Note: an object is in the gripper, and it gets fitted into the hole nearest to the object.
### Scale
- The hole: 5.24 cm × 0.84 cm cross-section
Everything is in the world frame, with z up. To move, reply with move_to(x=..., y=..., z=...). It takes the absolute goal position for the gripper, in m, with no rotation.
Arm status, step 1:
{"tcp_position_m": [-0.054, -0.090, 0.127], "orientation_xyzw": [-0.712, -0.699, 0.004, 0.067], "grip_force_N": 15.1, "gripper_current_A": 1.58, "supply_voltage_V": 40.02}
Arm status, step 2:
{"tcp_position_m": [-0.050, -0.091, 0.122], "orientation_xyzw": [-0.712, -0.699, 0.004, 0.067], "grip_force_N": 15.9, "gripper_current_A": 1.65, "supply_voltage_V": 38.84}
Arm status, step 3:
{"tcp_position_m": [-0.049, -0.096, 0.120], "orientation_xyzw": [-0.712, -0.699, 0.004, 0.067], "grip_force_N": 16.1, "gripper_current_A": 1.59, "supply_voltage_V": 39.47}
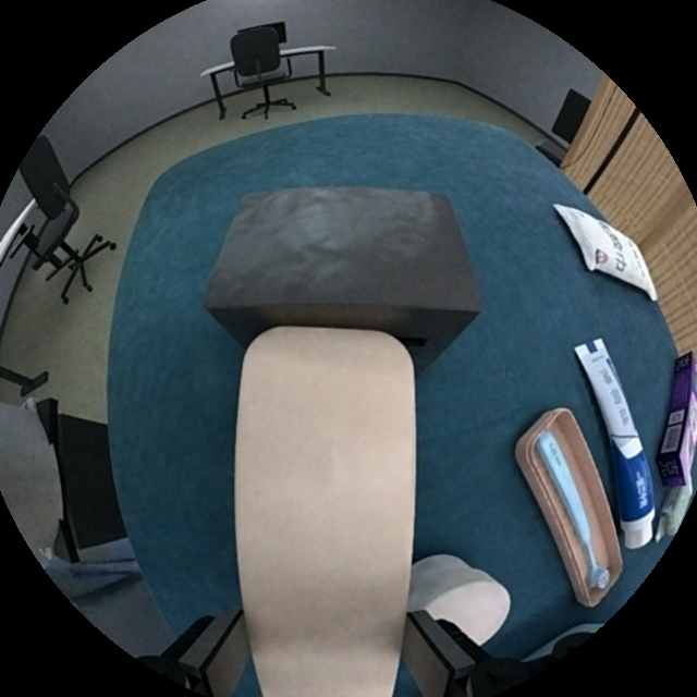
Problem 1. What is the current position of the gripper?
[-0.049, -0.096, 0.120]
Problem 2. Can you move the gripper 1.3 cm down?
move_to(x=-0.049, y=-0.096, z=0.107)
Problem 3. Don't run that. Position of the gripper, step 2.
[-0.050, -0.091, 0.122]
